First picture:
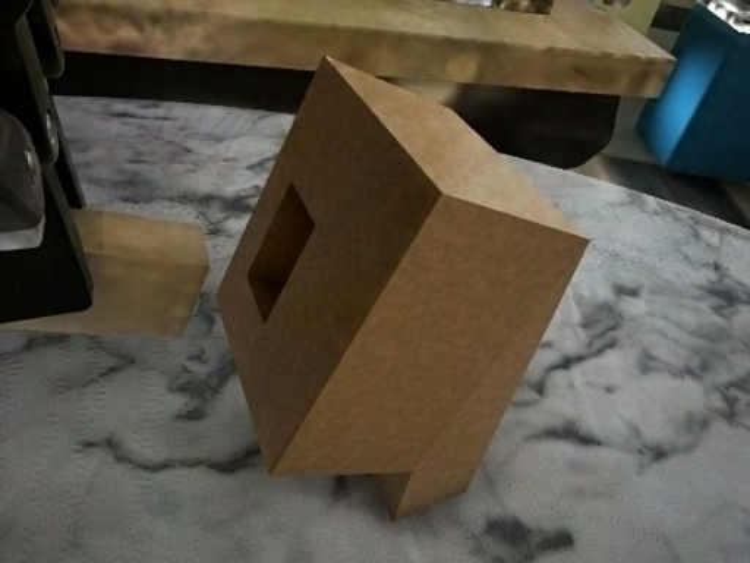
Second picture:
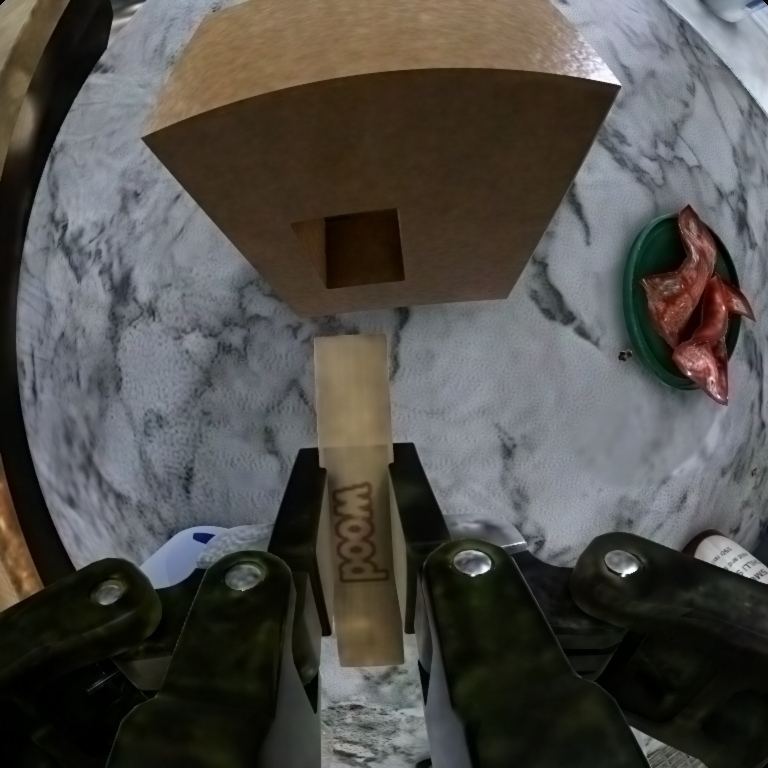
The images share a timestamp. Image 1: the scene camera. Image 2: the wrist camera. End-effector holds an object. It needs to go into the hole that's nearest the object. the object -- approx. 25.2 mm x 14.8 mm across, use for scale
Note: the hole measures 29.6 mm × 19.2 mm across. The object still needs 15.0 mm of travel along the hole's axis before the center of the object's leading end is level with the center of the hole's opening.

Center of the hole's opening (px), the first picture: [277, 252]
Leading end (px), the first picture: [192, 283]
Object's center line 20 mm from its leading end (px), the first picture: [103, 273]
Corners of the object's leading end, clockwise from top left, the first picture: [203, 224], [211, 266], [182, 340], [177, 297]
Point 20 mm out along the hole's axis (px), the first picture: [196, 236]
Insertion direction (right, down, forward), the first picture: [0.81, 0.15, 0.57]
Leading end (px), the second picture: [352, 346]
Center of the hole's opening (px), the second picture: [356, 255]
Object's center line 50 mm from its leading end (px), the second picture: [365, 556]
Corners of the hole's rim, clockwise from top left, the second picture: [289, 223], [399, 207], [405, 280], [327, 289]
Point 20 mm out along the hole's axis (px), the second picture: [361, 347]
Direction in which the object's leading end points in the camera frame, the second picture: [-0.06, -0.99, 0.09]
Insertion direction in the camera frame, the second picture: [-0.08, -0.98, 0.17]
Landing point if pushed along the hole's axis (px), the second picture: [349, 288]
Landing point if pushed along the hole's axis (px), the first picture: [250, 291]

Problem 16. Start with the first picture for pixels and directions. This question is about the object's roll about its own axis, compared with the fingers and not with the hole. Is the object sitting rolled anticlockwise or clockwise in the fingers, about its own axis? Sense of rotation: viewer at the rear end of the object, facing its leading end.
Anticlockwise

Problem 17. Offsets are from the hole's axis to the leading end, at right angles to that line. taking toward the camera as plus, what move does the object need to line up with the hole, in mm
+12.2 mm

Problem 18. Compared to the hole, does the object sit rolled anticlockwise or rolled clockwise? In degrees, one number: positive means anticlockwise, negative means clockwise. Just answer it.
-6.6

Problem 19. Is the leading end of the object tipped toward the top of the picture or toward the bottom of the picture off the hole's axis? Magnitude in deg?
Up, 2.9°

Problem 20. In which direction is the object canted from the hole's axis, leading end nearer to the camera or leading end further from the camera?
Nearer

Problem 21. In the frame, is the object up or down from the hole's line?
It's down from the line in the frame.

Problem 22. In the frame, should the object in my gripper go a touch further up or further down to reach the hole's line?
up
